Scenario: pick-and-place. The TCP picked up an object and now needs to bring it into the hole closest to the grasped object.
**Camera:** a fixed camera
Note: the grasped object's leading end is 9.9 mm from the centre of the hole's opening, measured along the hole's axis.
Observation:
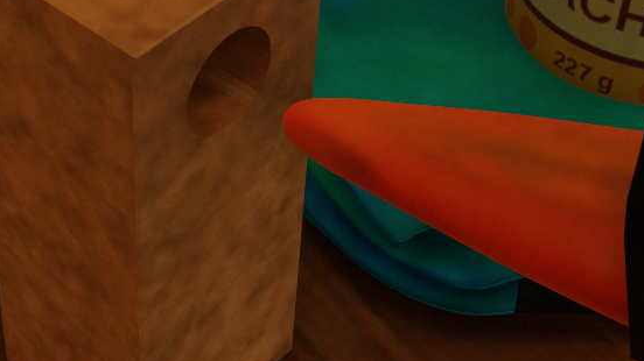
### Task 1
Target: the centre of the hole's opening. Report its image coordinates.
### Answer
x=229, y=82
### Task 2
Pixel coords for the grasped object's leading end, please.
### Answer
x=285, y=117
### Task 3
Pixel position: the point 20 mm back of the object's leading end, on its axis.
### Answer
x=405, y=155
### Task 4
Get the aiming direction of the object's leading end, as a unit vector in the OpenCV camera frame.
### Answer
[-0.79, -0.29, 0.54]
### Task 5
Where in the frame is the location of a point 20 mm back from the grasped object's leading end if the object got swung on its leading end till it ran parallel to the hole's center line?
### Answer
x=391, y=183
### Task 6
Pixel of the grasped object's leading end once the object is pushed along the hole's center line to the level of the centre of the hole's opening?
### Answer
x=236, y=86
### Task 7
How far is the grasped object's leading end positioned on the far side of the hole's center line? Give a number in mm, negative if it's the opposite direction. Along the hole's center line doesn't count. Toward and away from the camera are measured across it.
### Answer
2
